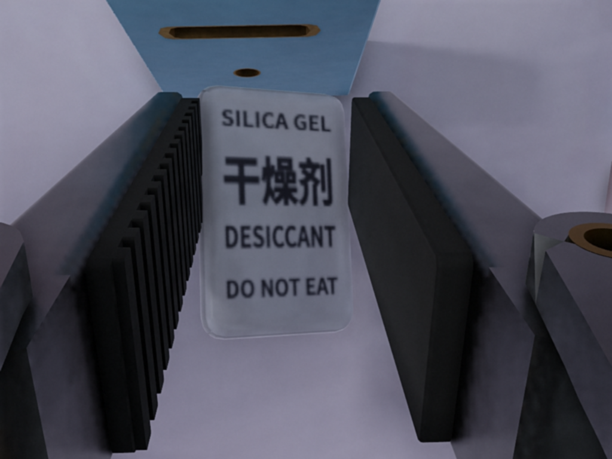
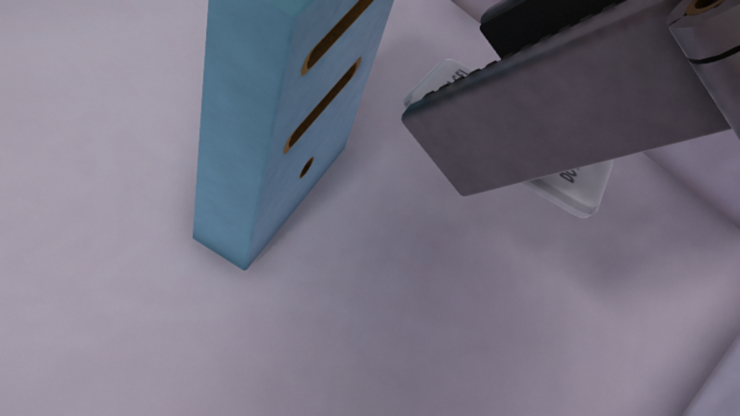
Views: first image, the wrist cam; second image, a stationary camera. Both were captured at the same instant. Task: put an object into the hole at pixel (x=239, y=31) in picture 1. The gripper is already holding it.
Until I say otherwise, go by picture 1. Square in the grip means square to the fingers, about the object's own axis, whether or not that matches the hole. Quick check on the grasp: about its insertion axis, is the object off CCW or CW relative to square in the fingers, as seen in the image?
CW
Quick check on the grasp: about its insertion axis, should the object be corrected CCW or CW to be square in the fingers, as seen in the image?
CCW
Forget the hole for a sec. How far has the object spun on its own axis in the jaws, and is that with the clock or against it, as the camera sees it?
18.0 degrees with the clock
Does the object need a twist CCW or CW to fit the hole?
It needs an 18.9° twist CCW.
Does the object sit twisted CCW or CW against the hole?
It sits twisted 18.9° CW.
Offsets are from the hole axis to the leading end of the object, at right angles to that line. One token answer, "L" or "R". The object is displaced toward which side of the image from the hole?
R
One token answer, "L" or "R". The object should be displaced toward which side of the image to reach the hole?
L
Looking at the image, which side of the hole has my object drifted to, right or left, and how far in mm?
Right, 6.2 mm
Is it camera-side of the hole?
Yes.
